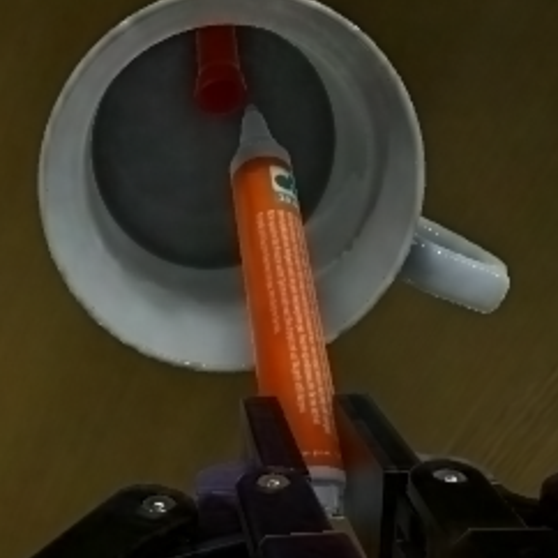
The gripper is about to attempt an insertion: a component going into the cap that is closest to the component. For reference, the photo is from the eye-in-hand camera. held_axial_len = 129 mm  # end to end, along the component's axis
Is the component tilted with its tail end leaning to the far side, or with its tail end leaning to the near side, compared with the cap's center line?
near side

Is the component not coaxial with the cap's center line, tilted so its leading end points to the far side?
yes

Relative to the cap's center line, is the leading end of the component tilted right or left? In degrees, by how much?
2° left

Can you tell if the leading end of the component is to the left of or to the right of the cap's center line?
right

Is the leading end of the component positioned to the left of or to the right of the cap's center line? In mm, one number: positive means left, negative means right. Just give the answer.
-8.4

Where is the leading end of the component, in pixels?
(250, 108)

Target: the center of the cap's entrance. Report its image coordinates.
(220, 96)

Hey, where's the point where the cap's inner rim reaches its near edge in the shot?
(219, 80)

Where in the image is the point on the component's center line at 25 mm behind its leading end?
(260, 166)

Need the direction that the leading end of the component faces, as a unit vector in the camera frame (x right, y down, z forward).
[-0.03, -0.83, 0.55]

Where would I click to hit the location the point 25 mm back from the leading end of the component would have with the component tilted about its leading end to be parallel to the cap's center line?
(257, 176)

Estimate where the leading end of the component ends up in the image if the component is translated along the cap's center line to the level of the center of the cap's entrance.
(248, 86)
